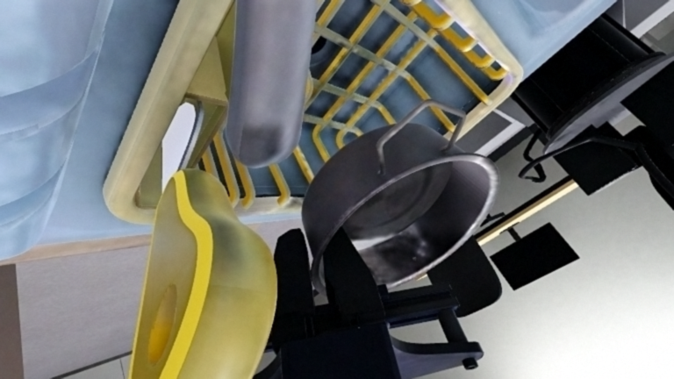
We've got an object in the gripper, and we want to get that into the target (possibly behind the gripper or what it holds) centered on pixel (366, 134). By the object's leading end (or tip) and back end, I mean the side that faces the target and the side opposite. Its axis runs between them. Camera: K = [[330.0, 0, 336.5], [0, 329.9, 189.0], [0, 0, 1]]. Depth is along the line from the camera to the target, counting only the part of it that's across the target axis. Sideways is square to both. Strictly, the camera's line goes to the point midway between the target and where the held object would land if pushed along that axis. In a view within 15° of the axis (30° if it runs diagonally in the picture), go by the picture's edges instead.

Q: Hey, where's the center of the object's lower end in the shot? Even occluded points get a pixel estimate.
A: (375, 187)
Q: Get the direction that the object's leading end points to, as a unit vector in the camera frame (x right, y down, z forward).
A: [-0.40, -0.68, 0.62]
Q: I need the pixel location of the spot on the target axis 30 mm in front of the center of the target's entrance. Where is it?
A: (400, 184)
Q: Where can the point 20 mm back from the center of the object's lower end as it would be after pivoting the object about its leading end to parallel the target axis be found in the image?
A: (395, 219)
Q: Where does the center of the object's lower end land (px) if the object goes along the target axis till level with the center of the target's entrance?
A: (360, 164)
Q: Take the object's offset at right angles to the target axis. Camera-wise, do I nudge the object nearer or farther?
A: nearer
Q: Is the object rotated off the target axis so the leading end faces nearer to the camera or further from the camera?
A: further
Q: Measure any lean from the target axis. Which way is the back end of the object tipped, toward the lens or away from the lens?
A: Toward the lens
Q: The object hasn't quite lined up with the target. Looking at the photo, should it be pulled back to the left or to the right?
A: It should be pulled back to the right.
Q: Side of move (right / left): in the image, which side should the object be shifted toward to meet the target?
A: Right
